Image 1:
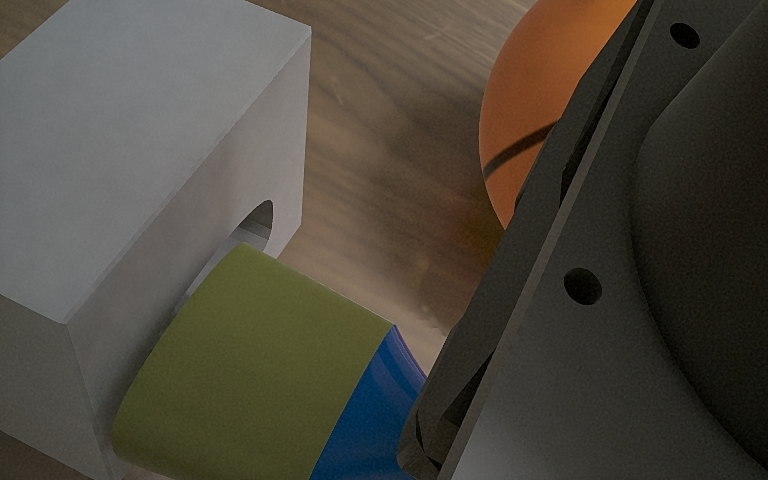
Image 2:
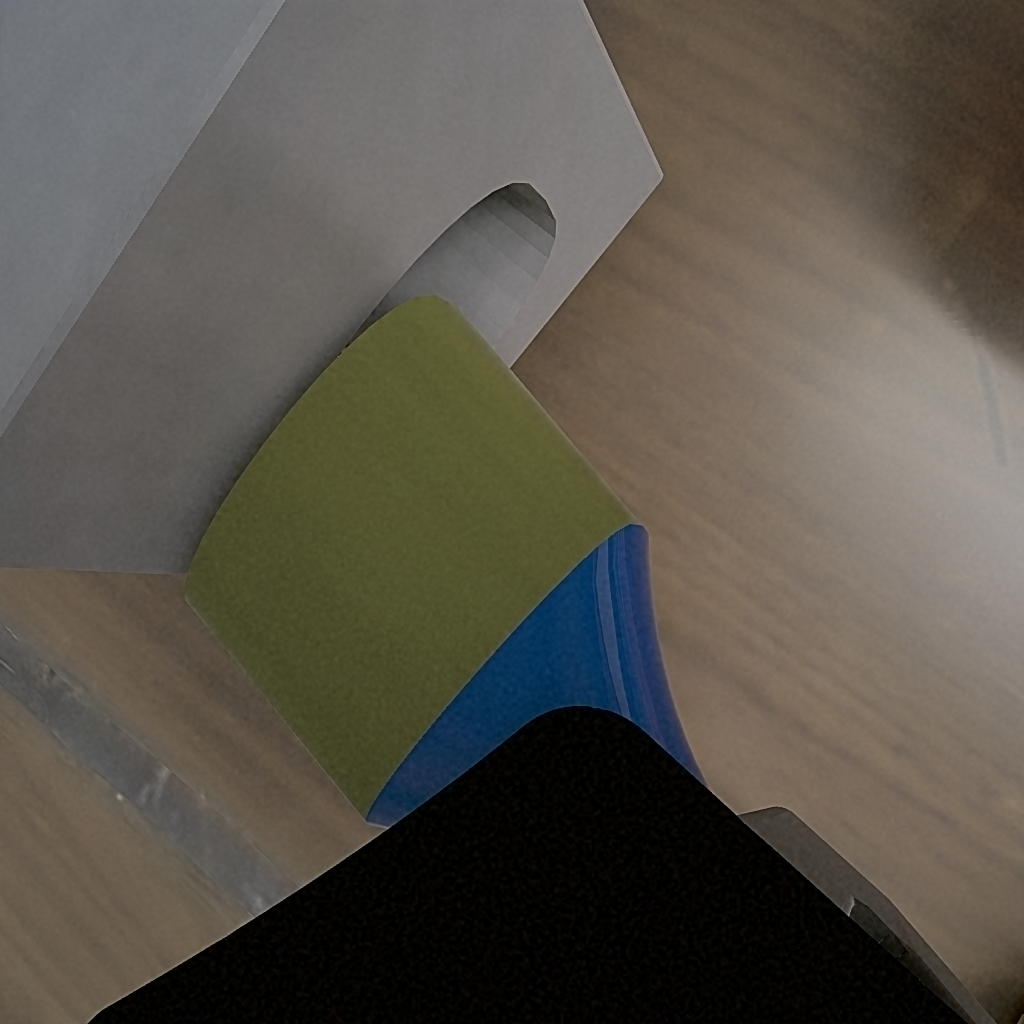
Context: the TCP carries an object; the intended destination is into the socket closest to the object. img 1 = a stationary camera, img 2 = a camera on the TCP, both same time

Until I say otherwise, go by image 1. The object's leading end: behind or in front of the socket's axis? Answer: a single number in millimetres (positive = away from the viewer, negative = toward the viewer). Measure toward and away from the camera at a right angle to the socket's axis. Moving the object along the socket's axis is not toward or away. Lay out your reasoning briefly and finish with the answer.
Image 1: leading end at (187, 345), socket at (213, 293)
Image 2: leading end at (333, 467), socket at (418, 359)
Let g be the gap along the axis, d the offset away from image 1's camera, and s the offset downward in image 1
s ≈ 12.5 mm
In image 1 it looks -0.2 mm out along the axis: 0.95 g + 0.32 d - 0.01 s = -0.2
In image 2 it looks 18.4 mm across the axis (down is positive): -0.59 d + 0.81 s = 18.4
Solving: g = 4.6 mm, d = -14.0 mm
Answer: -14.0
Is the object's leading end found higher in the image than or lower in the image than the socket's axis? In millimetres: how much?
12.5 mm lower
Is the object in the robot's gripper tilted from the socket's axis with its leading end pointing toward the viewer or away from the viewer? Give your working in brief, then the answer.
If it were straight, the object would be seen about 71° from end-on
It's seen about 69° from end-on
Its tail end leans 71 - 69 = 2° toward the viewer, so its leading end points away from the viewer
Answer: Away
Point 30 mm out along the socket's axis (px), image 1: (330, 348)
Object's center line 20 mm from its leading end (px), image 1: (272, 381)
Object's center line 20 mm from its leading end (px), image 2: (422, 566)
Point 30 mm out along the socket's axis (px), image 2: (562, 497)
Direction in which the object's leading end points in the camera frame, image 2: [-0.65, -0.63, 0.42]
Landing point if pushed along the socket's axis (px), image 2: (314, 445)
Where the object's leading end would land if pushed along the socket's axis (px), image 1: (168, 335)
